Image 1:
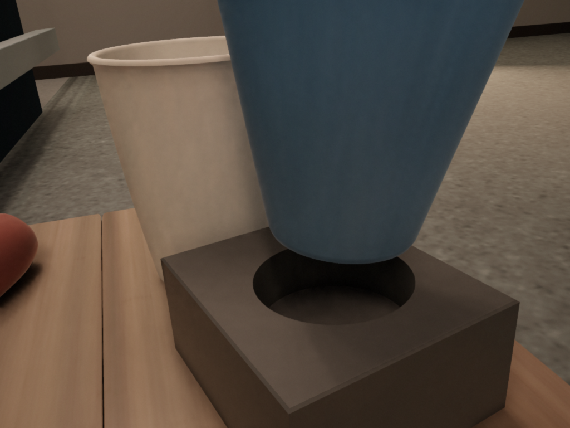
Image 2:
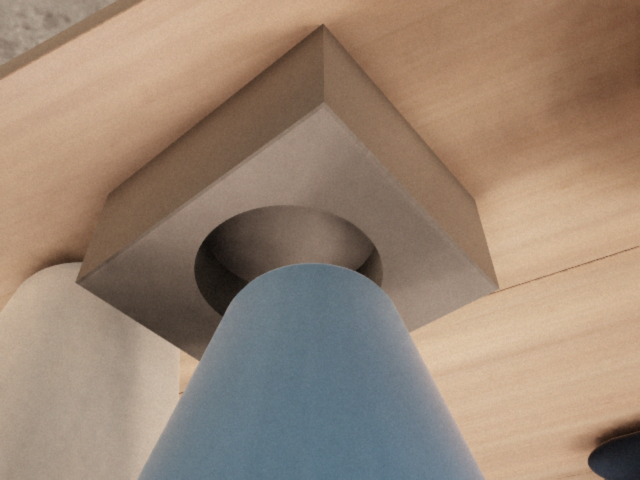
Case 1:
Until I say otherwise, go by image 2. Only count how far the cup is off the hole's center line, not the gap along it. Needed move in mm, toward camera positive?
-3.5 mm
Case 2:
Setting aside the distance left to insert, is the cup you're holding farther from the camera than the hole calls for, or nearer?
Nearer
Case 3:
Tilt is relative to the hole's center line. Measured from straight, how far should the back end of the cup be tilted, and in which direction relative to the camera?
5°, away from the camera
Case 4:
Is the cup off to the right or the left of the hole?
It's off to the right.
